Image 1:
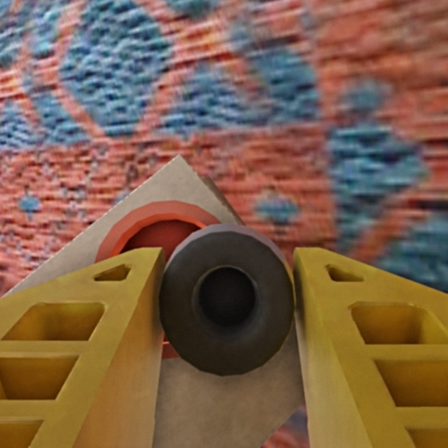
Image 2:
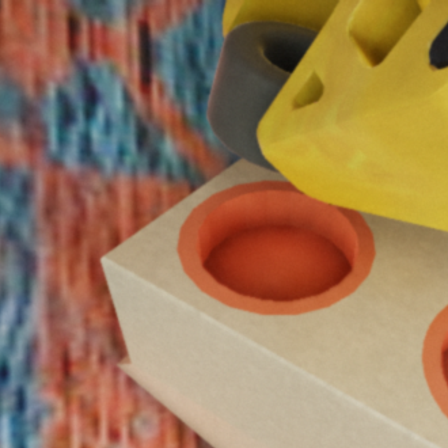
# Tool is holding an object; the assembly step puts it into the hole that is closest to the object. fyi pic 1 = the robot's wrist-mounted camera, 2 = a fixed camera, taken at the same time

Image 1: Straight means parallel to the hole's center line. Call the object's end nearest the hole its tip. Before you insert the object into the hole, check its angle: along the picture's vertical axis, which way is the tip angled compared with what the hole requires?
Up
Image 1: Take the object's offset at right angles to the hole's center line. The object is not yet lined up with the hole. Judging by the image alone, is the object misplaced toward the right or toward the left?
Toward the right
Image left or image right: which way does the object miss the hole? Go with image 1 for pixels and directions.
Image right
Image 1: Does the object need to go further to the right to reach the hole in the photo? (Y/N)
N
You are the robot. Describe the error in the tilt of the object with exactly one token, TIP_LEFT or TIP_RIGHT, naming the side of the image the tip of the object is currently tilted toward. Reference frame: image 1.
TIP_RIGHT
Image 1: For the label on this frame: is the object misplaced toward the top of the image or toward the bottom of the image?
Bottom
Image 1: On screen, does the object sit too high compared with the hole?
No
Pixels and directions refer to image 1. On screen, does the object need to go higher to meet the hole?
Yes
